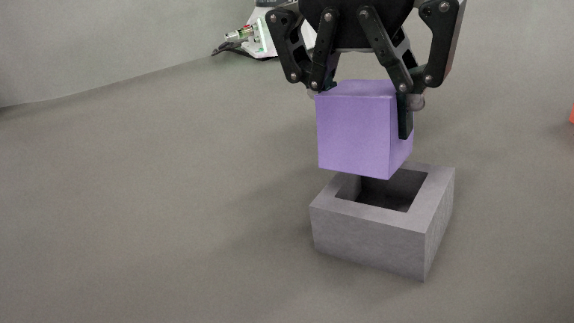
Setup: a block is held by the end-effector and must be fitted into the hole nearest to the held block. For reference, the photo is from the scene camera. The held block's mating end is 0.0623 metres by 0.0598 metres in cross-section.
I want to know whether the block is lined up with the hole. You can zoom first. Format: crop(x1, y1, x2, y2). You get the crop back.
crop(300, 70, 500, 270)
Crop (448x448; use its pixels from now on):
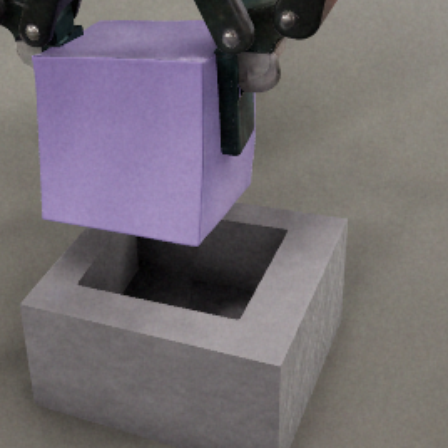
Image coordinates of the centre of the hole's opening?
(182, 257)
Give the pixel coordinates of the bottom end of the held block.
(147, 202)
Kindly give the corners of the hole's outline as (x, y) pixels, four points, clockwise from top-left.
(135, 205), (288, 230), (239, 320), (72, 283)
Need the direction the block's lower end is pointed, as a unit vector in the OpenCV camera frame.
[0.08, 0.92, 0.40]
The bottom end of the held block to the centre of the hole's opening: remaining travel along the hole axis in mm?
22.8 mm
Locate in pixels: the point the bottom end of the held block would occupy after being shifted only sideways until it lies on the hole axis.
(180, 205)
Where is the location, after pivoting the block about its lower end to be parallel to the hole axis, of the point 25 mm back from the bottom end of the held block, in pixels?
(143, 142)
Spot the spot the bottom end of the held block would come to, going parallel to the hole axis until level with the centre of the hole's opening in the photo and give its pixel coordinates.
(150, 253)
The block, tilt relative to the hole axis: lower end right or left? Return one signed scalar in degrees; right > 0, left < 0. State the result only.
-3
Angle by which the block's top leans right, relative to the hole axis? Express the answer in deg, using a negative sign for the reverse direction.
3
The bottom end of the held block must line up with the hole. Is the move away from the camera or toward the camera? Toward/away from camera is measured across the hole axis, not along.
toward
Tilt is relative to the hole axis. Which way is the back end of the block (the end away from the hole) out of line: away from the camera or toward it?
Away from the camera
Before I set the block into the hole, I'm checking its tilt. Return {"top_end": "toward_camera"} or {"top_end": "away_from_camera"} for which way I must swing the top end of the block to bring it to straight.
{"top_end": "toward_camera"}
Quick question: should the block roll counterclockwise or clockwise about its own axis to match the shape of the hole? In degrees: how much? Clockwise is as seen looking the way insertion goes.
0°
